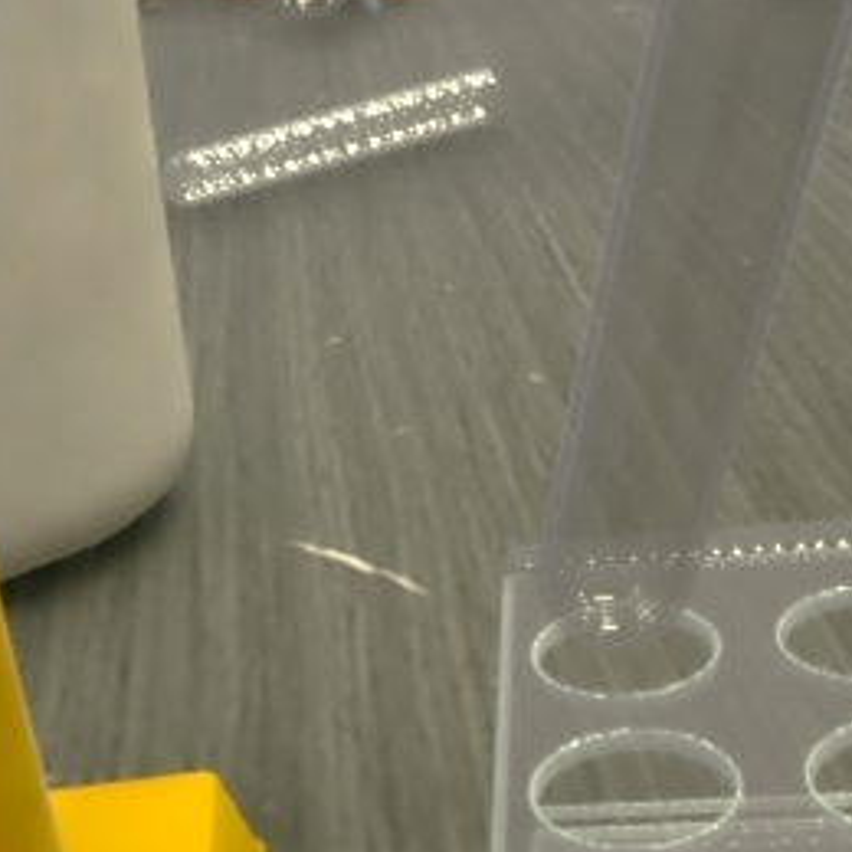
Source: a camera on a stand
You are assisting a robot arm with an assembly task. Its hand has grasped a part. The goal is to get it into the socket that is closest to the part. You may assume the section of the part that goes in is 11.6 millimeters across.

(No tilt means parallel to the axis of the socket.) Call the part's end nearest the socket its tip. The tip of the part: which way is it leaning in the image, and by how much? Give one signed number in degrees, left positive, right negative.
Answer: 14°
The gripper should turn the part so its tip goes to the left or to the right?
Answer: So the tip goes to the right.
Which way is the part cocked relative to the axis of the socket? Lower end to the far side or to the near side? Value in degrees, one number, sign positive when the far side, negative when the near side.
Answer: 9
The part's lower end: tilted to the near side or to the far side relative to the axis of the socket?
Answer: far side
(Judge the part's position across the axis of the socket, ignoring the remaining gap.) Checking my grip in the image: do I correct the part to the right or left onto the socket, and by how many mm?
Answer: Right, 1.8 mm
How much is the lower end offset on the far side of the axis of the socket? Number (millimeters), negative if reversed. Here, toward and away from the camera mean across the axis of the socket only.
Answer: -2.5
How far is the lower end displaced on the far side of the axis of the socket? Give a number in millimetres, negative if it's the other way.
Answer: -2.5
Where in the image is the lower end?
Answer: (599, 633)
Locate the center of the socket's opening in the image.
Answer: (624, 646)
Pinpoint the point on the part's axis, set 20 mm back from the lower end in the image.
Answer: (654, 412)
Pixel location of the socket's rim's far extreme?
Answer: (620, 603)
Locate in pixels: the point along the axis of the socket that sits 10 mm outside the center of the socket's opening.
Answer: (616, 533)
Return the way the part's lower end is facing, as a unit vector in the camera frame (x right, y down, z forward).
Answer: [-0.05, 0.76, 0.64]
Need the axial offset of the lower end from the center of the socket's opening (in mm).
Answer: 2.8
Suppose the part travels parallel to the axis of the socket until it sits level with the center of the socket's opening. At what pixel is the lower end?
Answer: (601, 664)
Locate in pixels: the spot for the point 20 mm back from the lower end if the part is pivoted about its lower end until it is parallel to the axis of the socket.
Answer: (580, 392)
